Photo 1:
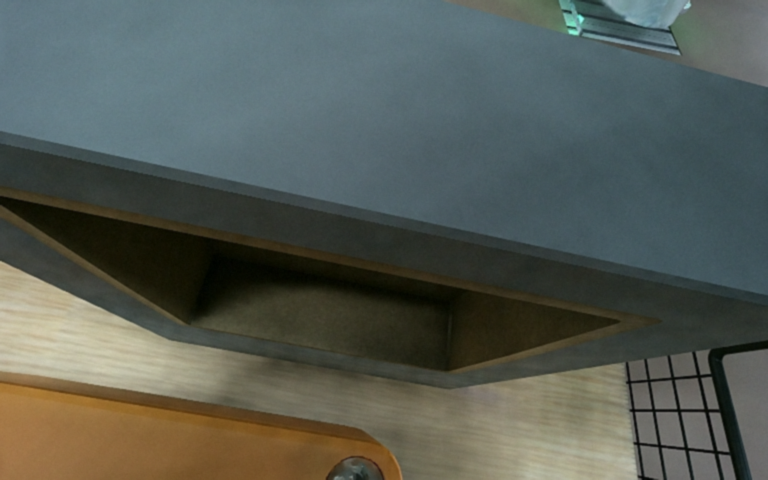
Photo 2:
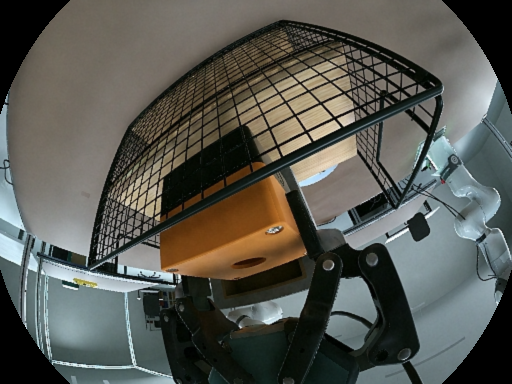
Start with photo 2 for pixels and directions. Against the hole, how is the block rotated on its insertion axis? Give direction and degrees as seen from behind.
Anticlockwise 2°

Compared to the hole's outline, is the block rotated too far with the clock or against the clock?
against

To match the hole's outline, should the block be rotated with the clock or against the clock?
with

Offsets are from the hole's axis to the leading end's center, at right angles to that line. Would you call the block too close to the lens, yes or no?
Yes

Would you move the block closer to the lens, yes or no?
No

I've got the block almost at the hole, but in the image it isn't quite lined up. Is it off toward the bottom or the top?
top

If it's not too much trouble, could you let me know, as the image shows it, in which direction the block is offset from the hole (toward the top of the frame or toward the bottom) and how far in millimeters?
Toward the top of the frame, 20.1 mm
